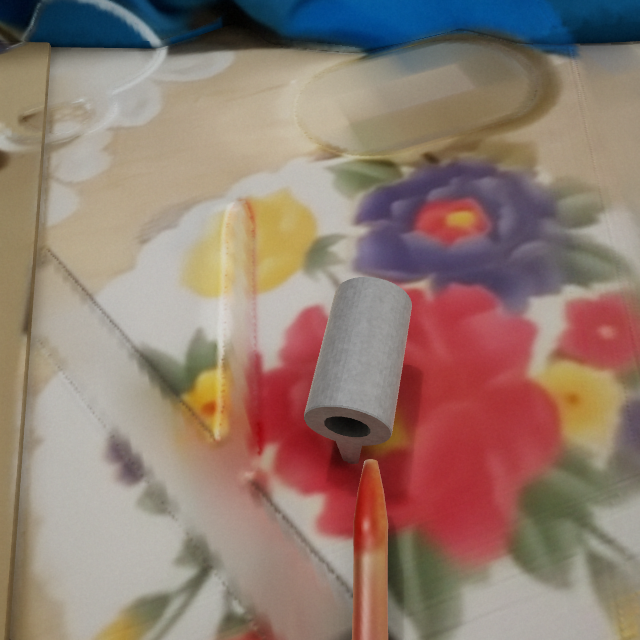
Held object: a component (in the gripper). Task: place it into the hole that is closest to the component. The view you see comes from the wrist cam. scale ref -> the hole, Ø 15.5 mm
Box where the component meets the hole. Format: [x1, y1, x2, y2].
[260, 350, 510, 600]
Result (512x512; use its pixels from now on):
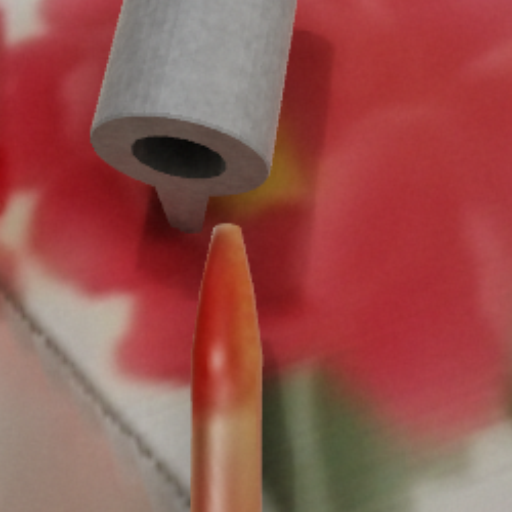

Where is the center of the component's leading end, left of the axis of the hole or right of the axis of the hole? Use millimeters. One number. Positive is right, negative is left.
9.7

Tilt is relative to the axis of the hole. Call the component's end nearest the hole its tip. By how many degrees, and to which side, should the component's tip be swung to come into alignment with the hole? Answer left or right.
9 degrees, right

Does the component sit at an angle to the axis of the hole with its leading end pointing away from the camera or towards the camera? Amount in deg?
2 degrees away

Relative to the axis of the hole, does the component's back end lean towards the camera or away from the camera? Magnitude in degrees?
2 degrees towards

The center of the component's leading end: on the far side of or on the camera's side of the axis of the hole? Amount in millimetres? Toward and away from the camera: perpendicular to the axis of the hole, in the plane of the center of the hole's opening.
2.9 mm to the far side

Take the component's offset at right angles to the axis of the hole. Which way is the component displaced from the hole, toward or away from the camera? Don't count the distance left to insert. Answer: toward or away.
away

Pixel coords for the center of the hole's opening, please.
(178, 158)

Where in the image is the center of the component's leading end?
(227, 228)

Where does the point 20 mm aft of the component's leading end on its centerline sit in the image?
(226, 358)

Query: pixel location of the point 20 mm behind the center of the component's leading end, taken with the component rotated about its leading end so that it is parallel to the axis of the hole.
(205, 356)

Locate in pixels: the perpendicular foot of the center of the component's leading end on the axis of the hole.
(167, 209)

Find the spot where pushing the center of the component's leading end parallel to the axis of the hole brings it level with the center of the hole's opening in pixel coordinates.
(236, 177)
